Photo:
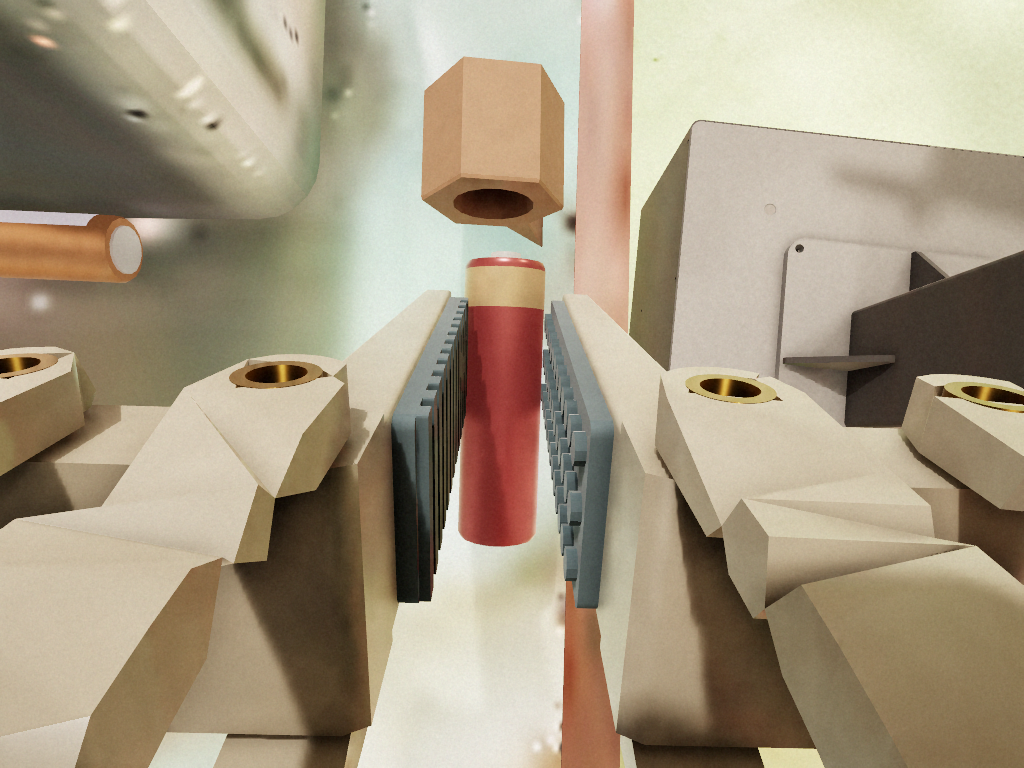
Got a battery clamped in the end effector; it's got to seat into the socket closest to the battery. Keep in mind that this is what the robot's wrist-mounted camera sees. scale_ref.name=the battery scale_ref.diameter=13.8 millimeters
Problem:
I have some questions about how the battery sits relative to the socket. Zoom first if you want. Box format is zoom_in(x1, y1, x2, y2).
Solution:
zoom_in(180, 0, 690, 510)
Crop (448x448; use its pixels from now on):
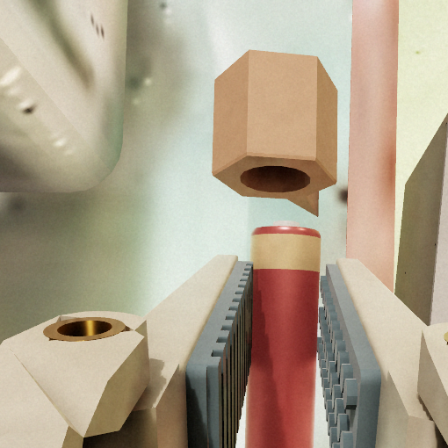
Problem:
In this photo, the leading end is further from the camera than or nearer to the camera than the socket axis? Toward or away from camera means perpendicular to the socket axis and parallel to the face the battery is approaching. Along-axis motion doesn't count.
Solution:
Nearer
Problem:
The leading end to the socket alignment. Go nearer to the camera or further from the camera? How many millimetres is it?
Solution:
Further, 5.4 mm
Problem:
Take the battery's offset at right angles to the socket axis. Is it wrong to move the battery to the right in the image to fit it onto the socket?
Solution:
Yes
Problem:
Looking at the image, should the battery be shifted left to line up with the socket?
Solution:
Yes
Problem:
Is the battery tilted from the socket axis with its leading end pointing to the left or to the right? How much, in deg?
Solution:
Right, 1 degree
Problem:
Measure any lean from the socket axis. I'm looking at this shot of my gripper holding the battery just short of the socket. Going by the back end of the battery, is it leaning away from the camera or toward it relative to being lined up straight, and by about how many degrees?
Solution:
Away from the camera, 8°
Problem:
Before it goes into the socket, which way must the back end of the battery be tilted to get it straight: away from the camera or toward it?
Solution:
The back end must be tilted 8° toward the camera.
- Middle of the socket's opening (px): (275, 180)
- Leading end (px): (286, 222)
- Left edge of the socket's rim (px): (239, 179)
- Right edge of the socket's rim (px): (311, 180)
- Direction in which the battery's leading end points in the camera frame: [0.03, -1.00, -0.05]
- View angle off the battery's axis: 81 degrees
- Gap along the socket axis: 10.7 mm
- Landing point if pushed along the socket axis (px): (287, 170)
